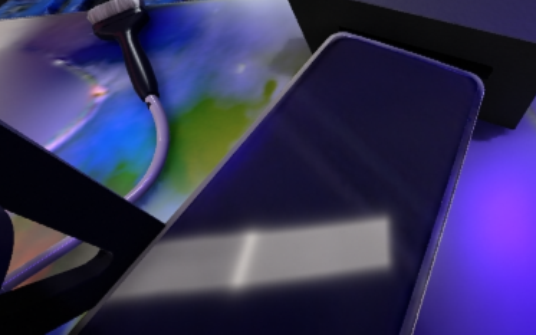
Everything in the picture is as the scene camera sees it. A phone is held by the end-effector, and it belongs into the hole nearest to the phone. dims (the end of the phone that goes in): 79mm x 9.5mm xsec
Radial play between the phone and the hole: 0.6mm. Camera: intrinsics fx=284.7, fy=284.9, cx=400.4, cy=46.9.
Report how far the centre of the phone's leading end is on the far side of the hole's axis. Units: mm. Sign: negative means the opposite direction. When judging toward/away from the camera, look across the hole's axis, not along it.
-1.5
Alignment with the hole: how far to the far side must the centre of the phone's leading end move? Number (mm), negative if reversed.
1.5
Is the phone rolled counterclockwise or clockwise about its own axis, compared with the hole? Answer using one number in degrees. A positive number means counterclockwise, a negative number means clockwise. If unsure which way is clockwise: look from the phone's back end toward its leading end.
0
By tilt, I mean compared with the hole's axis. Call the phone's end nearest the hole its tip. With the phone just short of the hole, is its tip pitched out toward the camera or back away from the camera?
Back away from the camera
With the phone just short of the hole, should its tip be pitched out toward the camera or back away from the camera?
Out toward the camera
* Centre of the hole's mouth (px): [410, 51]
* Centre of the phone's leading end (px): [406, 56]
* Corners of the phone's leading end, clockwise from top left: [343, 29], [479, 73], [475, 85], [346, 41]
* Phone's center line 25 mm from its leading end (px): [383, 95]
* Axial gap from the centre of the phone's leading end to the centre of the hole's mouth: 4.4 mm
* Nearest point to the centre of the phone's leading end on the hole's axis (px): [407, 58]
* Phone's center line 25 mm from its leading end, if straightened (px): [386, 98]
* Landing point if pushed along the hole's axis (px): [409, 49]
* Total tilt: 5°
